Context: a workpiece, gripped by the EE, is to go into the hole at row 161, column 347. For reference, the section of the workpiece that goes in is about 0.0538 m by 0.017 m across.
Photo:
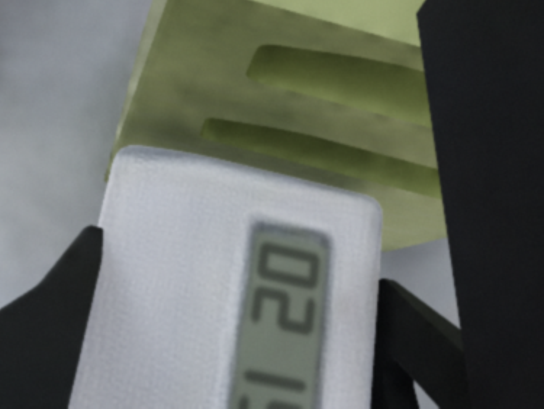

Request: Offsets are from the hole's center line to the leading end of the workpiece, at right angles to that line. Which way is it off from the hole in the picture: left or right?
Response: Left
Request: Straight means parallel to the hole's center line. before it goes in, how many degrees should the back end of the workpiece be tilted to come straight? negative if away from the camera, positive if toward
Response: -4°
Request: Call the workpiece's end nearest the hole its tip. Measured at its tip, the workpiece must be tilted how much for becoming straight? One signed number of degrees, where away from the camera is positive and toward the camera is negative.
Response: -4°
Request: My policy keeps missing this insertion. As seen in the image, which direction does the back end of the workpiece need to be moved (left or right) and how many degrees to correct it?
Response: Left, 2 degrees
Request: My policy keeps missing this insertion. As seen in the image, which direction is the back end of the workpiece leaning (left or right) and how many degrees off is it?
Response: Right, 2 degrees
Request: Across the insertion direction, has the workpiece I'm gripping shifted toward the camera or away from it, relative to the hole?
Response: It has shifted away from the camera.
